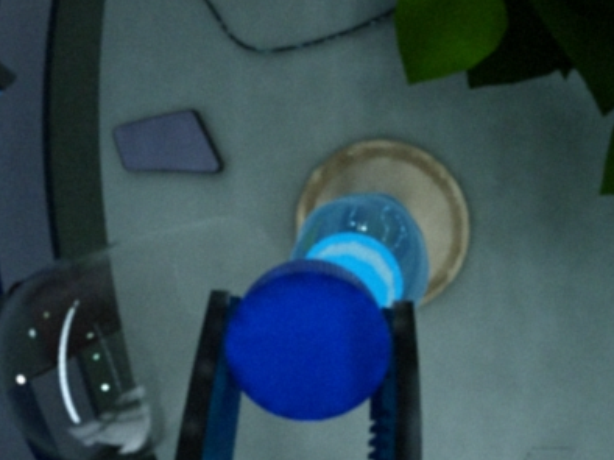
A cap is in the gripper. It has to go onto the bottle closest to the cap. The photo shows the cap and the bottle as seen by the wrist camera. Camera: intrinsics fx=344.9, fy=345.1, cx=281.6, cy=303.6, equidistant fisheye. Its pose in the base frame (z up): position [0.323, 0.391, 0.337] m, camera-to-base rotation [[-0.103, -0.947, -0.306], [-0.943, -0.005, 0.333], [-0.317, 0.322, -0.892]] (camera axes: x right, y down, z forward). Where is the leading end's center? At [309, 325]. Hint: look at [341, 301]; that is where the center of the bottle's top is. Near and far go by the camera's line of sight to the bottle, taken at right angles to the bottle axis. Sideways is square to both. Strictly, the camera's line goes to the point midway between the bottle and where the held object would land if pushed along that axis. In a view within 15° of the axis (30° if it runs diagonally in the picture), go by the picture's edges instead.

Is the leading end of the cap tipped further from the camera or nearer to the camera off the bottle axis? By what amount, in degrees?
6.9 degrees further
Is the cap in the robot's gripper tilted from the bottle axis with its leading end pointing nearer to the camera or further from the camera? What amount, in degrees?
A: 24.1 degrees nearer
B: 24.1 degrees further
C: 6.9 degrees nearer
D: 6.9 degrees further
D
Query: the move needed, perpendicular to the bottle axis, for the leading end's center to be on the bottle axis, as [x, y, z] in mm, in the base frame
[0.8, -6.2, 0.0]
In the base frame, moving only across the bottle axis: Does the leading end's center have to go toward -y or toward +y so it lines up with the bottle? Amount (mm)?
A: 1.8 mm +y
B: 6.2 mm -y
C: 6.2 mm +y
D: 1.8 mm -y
B
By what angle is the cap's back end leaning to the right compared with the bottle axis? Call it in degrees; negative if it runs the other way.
10.7
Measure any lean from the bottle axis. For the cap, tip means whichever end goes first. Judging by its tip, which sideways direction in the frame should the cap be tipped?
Right
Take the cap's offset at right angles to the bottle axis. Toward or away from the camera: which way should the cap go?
Toward the camera
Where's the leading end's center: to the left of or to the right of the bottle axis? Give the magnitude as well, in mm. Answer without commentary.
4.9 mm left
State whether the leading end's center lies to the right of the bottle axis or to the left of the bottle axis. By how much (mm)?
4.9 mm left
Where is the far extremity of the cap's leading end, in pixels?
[280, 378]
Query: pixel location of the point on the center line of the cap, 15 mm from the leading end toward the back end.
[308, 347]
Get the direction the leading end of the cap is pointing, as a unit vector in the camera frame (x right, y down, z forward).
[0.10, -0.31, 0.94]
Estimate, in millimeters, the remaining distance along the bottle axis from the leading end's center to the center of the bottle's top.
20.8 mm
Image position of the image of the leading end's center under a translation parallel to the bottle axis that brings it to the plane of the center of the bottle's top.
[324, 303]
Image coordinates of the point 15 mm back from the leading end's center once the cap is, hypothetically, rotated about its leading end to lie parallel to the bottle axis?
[295, 348]
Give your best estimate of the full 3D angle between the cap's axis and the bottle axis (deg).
12.7
